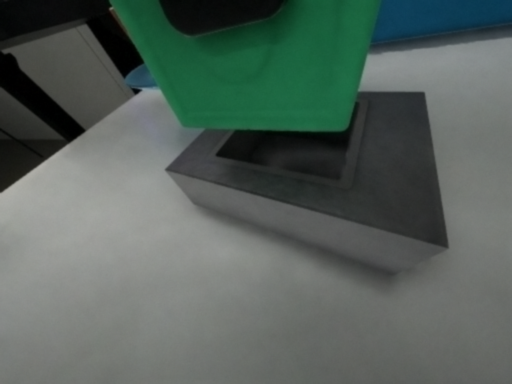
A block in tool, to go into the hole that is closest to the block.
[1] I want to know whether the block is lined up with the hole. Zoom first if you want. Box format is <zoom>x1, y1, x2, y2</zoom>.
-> <zoom>80, 0, 370, 290</zoom>
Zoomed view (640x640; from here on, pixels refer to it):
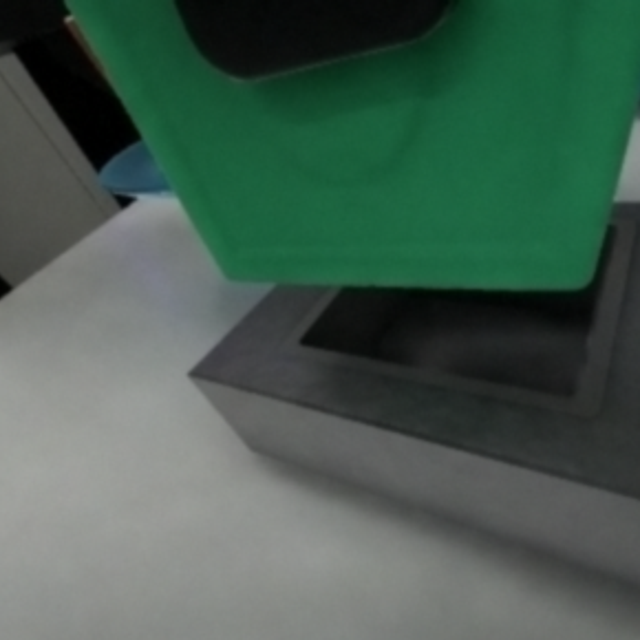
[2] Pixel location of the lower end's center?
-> (428,202)
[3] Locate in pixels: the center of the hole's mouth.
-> (463,282)
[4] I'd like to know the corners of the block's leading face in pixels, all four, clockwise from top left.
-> (223,286), (354,158), (608,128), (589,298)
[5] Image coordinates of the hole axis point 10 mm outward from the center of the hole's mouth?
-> (461,238)
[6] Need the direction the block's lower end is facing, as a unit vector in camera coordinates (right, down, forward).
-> [0.20, 0.62, 0.76]
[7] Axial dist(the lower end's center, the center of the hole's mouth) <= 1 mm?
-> No
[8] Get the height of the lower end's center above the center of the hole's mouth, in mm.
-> 20.6 mm
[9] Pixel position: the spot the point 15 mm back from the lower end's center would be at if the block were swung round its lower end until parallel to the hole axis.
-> (418,91)
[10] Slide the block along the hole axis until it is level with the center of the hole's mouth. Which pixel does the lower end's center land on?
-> (437,303)
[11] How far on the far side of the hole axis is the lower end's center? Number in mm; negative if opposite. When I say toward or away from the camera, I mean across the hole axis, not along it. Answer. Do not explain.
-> -6.8
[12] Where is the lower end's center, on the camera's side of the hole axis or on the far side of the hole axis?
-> Camera's side
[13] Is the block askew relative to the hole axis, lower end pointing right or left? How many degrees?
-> Right, 1 degree
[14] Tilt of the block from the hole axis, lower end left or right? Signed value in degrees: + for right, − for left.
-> 1
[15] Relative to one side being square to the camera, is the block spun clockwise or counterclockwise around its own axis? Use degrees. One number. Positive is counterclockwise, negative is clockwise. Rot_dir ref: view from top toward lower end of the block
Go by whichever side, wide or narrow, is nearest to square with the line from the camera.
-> -20
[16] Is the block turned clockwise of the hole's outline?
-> No.
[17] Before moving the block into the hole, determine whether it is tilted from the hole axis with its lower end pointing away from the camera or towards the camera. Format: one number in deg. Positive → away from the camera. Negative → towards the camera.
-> -1
